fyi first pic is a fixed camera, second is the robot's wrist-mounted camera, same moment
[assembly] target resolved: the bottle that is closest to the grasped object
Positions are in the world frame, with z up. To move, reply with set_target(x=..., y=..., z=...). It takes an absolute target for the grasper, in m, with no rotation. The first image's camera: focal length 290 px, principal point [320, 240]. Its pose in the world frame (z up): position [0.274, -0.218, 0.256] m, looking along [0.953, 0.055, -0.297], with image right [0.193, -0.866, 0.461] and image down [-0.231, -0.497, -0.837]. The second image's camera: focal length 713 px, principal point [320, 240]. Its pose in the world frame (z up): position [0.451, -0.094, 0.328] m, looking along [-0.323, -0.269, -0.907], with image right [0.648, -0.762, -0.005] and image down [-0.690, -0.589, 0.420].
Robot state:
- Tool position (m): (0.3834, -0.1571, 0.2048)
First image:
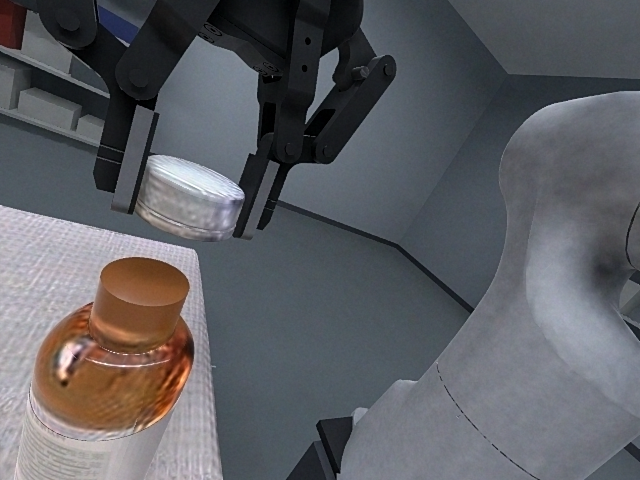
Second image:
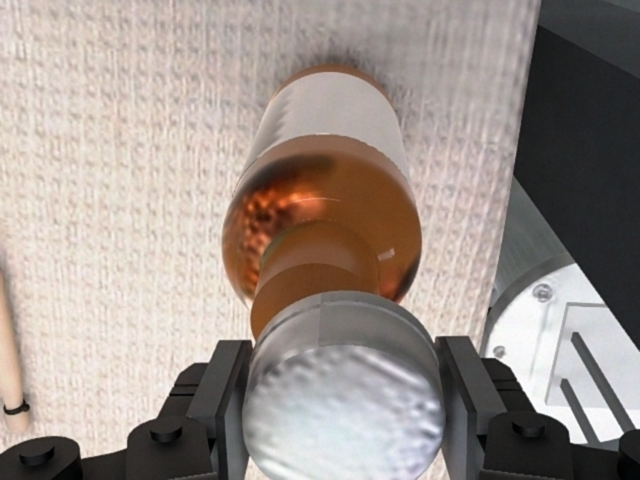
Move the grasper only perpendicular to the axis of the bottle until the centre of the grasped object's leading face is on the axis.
set_target(x=0.3747, y=-0.1560, z=0.2048)
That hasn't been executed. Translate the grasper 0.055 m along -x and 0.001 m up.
set_target(x=0.3284, y=-0.1571, z=0.2058)
